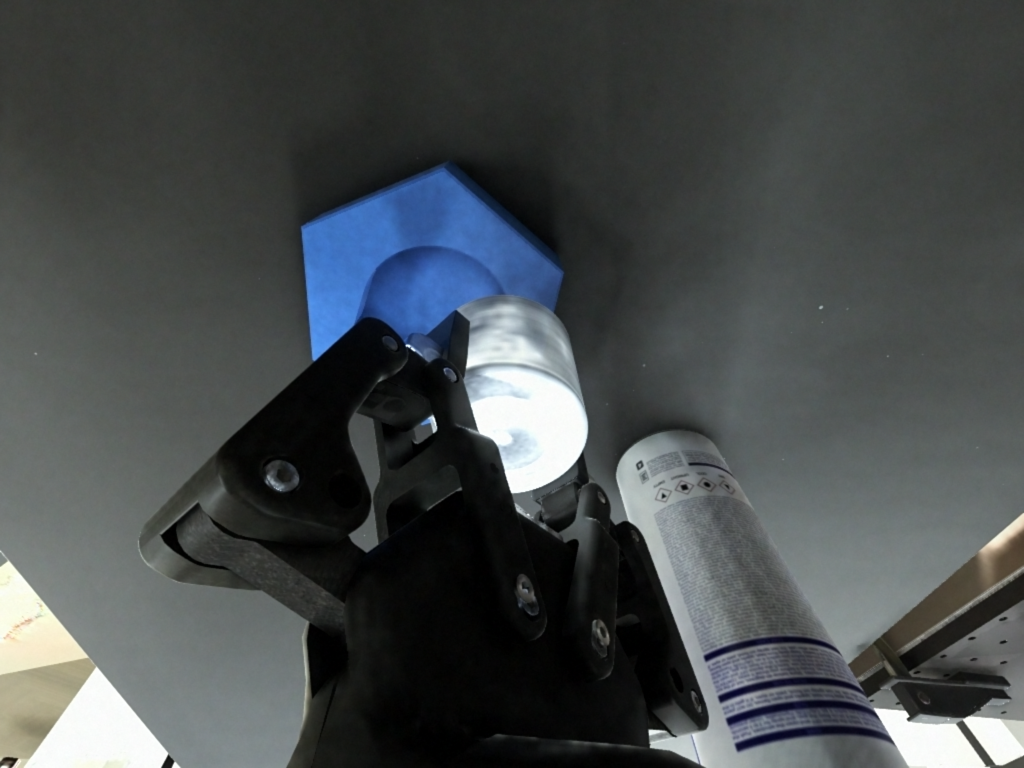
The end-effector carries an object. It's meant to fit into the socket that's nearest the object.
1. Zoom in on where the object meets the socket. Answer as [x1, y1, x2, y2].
[230, 90, 720, 580]
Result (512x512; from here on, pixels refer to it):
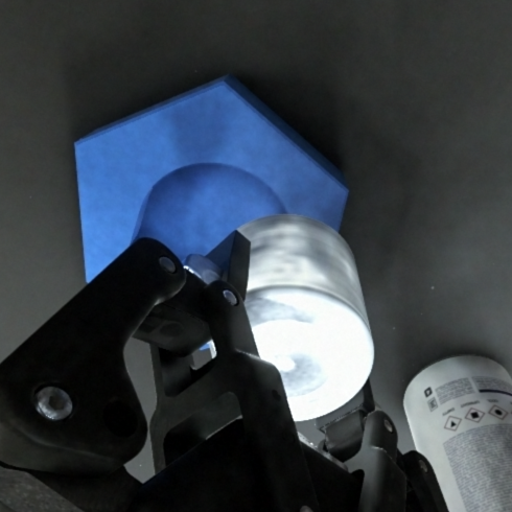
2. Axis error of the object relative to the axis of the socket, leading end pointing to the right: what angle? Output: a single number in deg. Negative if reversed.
-1
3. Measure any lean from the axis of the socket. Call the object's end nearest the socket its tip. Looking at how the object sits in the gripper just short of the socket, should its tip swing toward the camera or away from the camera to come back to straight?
Its tip should swing 3° away from the camera.
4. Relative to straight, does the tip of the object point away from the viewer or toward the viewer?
toward
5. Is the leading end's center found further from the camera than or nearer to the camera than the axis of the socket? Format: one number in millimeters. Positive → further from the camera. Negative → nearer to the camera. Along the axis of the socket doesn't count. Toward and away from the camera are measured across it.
9.9
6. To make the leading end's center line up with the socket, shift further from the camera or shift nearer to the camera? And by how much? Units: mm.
9.9 mm nearer
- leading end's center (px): x=279, y=280
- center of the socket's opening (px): x=209, y=239
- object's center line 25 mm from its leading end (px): x=278, y=317
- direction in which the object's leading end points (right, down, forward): [-0.01, -0.59, 0.80]
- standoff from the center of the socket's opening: 4.9 mm
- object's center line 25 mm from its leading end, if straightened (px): x=278, y=314
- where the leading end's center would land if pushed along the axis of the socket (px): x=279, y=274
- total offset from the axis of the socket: 32.0 mm
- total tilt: 3°
